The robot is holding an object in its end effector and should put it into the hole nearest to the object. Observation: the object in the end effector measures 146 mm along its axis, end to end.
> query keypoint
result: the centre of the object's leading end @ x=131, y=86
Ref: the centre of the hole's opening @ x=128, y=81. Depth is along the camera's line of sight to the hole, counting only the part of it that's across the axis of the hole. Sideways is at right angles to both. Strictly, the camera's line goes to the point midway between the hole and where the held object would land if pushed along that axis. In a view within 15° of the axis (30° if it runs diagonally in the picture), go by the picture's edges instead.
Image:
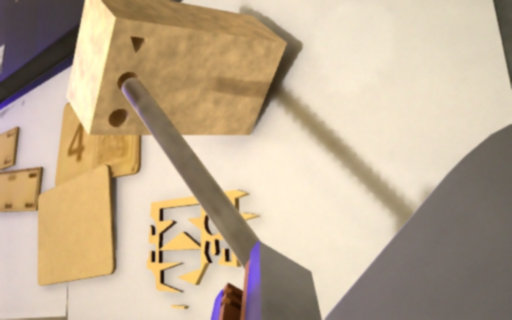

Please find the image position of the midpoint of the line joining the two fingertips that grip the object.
x=262, y=287
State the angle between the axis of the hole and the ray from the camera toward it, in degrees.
36
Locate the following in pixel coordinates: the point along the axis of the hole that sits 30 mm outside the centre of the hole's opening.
x=158, y=122
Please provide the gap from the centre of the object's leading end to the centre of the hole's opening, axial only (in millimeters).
11.9
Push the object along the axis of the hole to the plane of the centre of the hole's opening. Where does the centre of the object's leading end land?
x=120, y=71
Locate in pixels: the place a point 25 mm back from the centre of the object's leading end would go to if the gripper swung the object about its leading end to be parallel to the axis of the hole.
x=158, y=122
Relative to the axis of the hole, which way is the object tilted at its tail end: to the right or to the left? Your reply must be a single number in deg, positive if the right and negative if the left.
-1
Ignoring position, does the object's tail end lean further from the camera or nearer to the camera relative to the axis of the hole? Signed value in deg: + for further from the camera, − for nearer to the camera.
1
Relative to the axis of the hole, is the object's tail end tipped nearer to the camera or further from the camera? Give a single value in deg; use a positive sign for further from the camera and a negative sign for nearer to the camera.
1
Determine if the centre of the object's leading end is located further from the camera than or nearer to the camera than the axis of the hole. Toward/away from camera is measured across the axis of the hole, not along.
nearer
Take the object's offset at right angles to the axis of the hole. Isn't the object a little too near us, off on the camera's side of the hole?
Yes
